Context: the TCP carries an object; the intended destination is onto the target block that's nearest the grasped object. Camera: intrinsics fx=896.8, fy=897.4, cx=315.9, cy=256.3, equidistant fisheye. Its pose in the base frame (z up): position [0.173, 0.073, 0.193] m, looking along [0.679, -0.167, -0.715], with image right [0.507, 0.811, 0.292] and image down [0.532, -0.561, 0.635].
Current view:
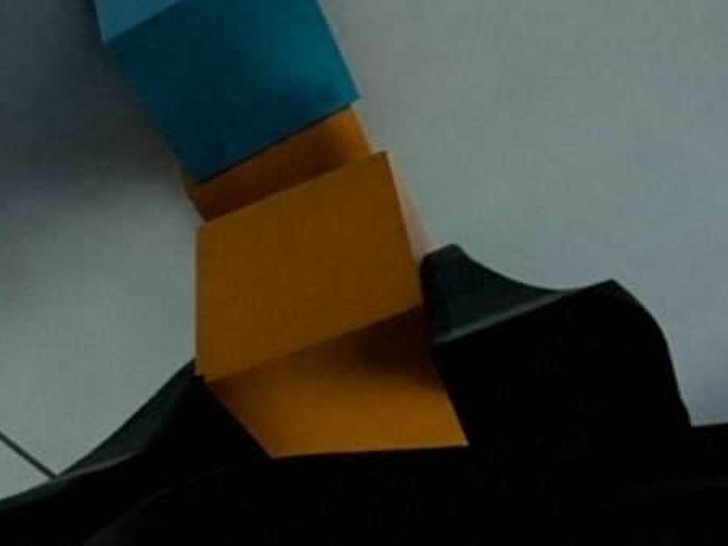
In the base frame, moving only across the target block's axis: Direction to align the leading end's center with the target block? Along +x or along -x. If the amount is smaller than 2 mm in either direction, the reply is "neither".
+x
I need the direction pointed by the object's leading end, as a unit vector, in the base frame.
[0.08, 0.19, -0.98]
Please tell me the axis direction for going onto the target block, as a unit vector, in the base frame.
[0.00, 0.00, -1.00]
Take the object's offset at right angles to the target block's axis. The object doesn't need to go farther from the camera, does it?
Yes, it does.
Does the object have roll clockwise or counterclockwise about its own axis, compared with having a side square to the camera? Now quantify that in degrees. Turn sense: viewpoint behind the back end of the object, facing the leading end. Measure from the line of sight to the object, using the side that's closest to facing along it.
Counterclockwise, 17.1 degrees
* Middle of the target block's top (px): [302, 211]
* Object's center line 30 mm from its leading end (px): [346, 369]
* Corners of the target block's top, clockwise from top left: [183, 192], [351, 104], [406, 228], [258, 304]
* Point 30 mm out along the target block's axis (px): [343, 299]
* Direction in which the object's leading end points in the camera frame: [-0.09, -0.68, 0.73]
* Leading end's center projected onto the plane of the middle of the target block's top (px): [297, 188]
